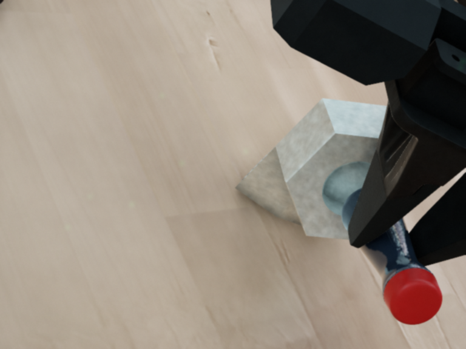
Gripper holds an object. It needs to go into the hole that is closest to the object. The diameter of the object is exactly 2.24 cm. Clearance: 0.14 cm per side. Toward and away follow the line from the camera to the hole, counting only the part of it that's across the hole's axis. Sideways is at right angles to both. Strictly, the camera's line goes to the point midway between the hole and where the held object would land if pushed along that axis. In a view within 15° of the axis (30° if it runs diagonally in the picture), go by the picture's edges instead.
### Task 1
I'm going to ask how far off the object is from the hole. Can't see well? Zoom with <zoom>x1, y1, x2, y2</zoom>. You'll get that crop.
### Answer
<zoom>226, 109, 466, 349</zoom>
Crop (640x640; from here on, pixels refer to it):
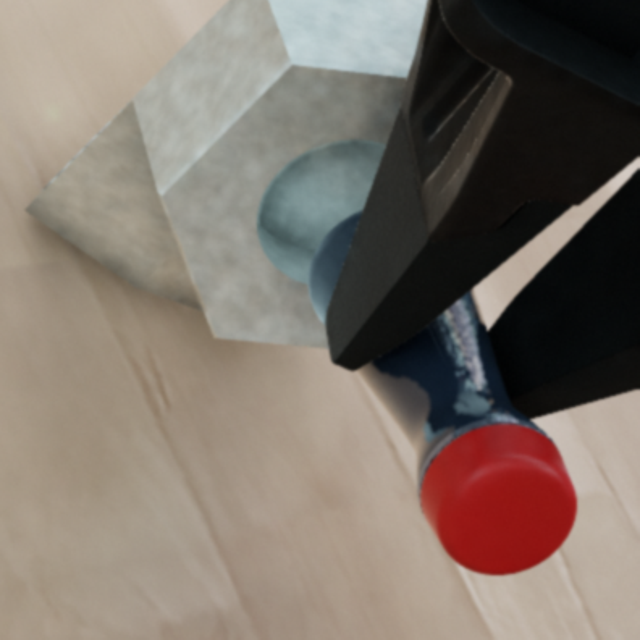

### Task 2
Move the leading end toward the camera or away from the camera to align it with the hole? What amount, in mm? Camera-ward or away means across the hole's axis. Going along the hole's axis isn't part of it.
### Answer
Toward, 7.4 mm

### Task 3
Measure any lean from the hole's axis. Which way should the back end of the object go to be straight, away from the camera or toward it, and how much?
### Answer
Away from the camera, 3.6 degrees.

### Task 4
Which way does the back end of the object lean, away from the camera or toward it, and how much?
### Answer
Toward the camera, 3.6 degrees.

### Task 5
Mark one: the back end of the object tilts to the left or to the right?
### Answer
right

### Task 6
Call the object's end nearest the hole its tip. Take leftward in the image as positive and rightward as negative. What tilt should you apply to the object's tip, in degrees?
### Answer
-3.4°

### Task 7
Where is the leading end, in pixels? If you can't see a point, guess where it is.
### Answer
(382, 270)

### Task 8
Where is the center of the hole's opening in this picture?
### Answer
(343, 214)

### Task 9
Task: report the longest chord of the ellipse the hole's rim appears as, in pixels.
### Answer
177 px

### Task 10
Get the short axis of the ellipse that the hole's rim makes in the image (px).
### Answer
143 px

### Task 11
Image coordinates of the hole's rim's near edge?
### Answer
(318, 146)

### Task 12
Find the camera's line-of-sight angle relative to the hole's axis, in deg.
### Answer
35.4°

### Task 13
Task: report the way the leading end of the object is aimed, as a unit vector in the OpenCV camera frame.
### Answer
[-0.14, -0.46, 0.88]

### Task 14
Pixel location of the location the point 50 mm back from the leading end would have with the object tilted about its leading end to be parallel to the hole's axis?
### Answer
(465, 489)

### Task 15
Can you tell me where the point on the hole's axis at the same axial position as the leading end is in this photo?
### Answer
(352, 237)

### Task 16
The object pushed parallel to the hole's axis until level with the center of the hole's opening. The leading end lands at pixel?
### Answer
(374, 248)
